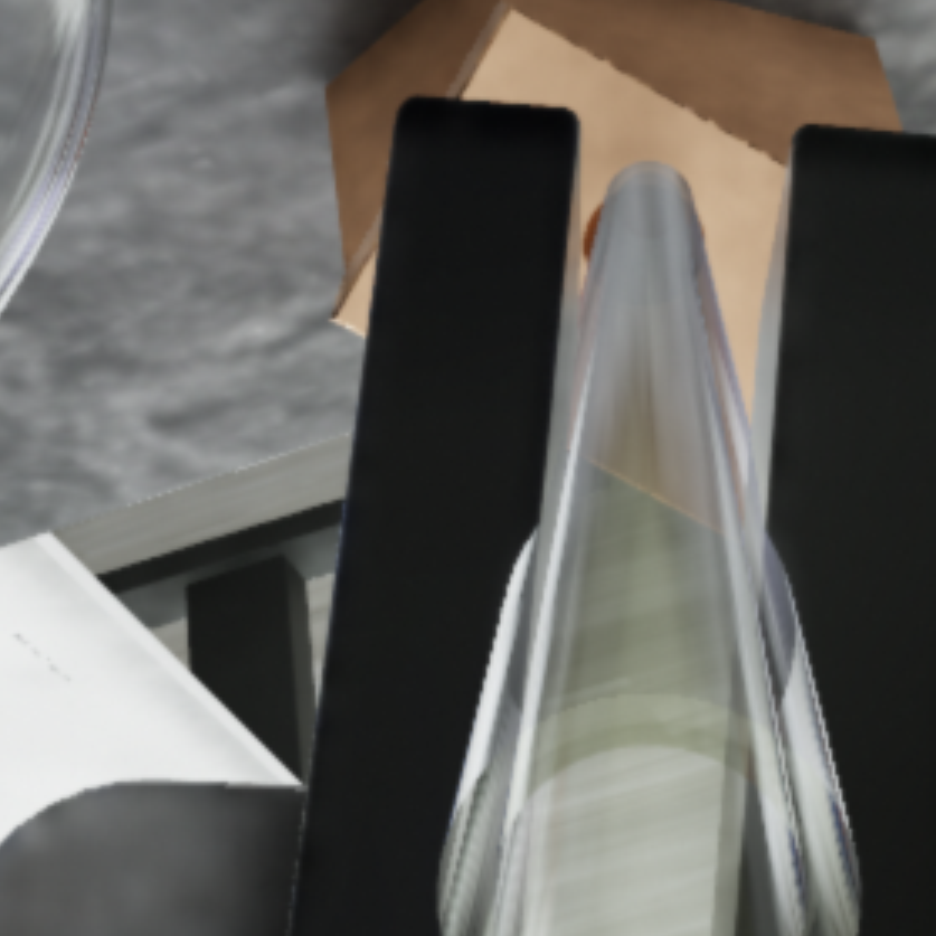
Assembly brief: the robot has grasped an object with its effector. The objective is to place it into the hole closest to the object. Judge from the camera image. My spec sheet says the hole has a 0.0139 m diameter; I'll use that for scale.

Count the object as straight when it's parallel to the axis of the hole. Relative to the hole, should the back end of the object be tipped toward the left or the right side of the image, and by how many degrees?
Toward the right side, 5 degrees
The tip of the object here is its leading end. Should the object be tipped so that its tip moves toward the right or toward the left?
Its tip should move toward the left.
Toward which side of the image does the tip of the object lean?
Right
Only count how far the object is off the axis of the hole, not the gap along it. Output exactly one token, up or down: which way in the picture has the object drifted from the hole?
up
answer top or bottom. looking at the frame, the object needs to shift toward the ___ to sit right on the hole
bottom
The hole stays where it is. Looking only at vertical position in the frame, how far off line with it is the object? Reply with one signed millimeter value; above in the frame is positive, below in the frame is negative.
+4.6 mm
